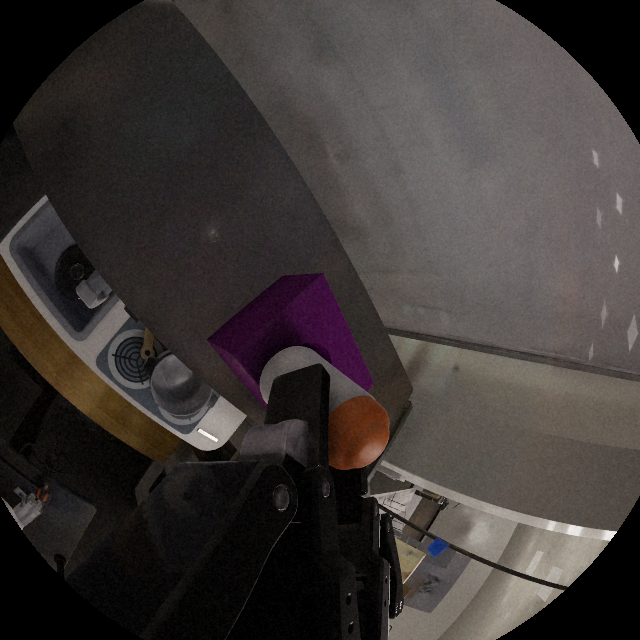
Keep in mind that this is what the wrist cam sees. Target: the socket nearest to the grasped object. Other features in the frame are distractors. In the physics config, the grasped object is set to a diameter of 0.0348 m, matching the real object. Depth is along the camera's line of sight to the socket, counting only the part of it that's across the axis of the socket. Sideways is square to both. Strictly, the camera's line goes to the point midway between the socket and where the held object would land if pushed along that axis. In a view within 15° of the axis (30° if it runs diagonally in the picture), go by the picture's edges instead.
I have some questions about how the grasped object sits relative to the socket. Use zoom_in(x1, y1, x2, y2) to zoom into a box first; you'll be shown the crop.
zoom_in(210, 290, 470, 550)
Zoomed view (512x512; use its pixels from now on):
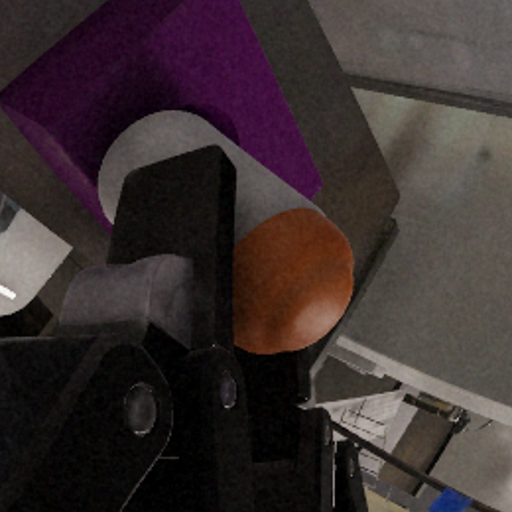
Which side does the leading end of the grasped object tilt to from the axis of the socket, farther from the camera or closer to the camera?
Farther
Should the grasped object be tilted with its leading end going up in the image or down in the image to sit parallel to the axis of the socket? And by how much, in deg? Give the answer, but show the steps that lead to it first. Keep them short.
Leading end at [158, 171]
50 mm back along its center line: [286, 286]
If it were straight, that would be at [319, 239]
The difference has a component of 54.9 px down in the image
At about 5.39 px/mm, that's 54.9 / 5.39 = 10.2 mm
Its back end leans asin(10.2 / 50) = 12° that way, so its leading end points up in the image
So: Down, 12°
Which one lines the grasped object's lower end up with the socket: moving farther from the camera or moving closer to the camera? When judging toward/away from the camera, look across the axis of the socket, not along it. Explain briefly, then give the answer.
Leading end at [158, 171], socket at [194, 165]
Gap along the axis ≈ 3.8 mm
Pushed straight in, it lands at [149, 167]
Its miss has a component of 40.6 px closer to the camera
Scale that way ≈ 2.8 px/mm
Offset = 40.6 / 2.8 = 14.5 mm
So: Farther
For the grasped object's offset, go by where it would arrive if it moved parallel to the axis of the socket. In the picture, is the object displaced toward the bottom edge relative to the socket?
Yes
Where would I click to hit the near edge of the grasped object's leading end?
[106, 148]
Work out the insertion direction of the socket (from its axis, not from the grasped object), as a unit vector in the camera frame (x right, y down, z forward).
[-0.67, -0.10, 0.73]
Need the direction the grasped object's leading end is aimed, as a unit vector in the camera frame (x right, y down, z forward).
[-0.55, -0.26, 0.80]
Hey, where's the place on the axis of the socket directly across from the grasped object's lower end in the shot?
[203, 169]
